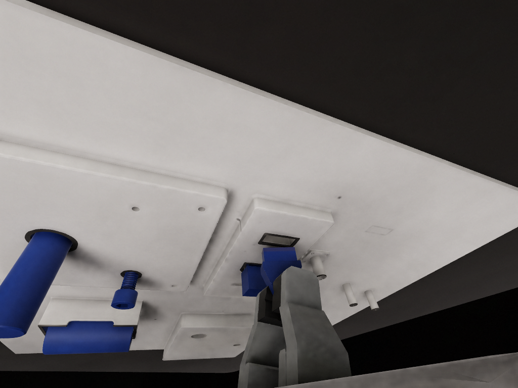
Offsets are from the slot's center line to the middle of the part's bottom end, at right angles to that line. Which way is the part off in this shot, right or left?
It's off to the left.
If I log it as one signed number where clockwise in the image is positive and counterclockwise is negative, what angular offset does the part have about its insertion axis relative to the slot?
-16°
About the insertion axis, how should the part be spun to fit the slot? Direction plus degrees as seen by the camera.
CW 16°
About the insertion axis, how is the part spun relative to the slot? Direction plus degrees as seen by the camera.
CCW 16°
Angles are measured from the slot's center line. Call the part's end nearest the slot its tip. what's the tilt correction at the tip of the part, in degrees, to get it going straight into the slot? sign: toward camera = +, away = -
-3°
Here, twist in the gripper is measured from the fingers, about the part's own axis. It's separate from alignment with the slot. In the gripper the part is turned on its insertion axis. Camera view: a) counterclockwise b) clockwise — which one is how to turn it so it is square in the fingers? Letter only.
b
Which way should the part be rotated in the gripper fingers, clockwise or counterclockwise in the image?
Clockwise
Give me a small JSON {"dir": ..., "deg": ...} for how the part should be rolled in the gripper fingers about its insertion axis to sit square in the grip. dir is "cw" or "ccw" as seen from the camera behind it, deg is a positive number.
{"dir": "cw", "deg": 16}
